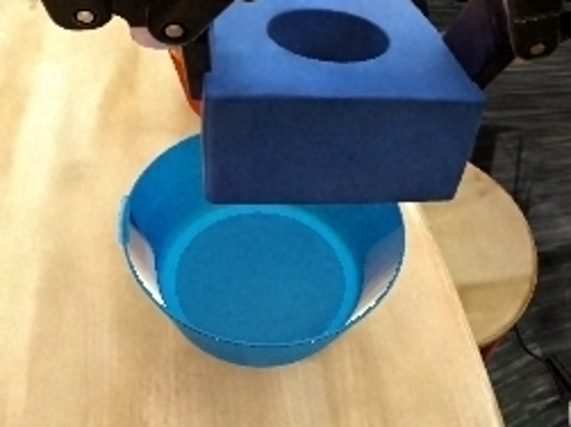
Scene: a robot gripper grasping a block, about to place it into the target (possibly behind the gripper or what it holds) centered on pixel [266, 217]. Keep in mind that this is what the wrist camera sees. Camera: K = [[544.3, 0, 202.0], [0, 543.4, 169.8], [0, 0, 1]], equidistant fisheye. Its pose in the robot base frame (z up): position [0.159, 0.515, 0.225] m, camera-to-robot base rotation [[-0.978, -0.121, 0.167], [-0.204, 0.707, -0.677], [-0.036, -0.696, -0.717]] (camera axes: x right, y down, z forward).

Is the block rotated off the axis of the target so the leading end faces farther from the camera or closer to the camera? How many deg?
Closer, 7°

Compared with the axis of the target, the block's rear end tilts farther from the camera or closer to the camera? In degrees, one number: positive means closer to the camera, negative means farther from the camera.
-7

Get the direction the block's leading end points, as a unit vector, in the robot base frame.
[0.00, 0.12, -0.99]

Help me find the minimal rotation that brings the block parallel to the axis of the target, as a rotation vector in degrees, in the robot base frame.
[-7, 0, 0]

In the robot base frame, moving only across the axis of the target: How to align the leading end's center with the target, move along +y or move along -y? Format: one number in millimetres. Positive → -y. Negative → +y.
3.6

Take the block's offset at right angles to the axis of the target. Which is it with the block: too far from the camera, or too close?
Too close to the camera, 3.8 mm.

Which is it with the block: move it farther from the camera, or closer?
Move it farther from the camera, 3.8 mm.
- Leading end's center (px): (314, 130)
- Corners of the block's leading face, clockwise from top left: (201, 74), (390, 77), (455, 205), (199, 208)
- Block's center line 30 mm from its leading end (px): (324, 51)
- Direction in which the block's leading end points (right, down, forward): [0.01, 0.78, 0.63]
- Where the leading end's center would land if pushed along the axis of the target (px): (299, 228)
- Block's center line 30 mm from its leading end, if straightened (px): (323, 57)
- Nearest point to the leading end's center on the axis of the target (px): (273, 118)
